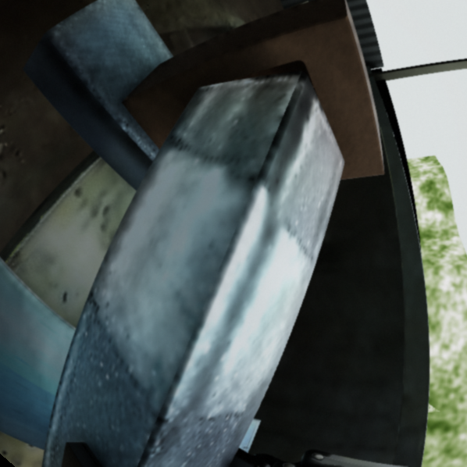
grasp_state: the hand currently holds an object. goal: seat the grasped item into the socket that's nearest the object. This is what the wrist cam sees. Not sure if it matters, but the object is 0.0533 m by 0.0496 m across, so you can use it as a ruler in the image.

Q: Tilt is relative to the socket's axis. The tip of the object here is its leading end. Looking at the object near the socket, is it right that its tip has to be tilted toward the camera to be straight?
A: No

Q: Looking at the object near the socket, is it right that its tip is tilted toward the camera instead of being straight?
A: Yes

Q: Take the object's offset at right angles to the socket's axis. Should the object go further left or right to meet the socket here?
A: left

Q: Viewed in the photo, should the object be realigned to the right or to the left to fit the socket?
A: Left

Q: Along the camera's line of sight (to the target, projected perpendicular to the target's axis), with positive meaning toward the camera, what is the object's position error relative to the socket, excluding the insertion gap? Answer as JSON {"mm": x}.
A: {"mm": 9}

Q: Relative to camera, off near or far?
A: Near

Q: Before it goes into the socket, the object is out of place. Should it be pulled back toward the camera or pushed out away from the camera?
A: Pushed out

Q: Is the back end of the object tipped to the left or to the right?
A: left
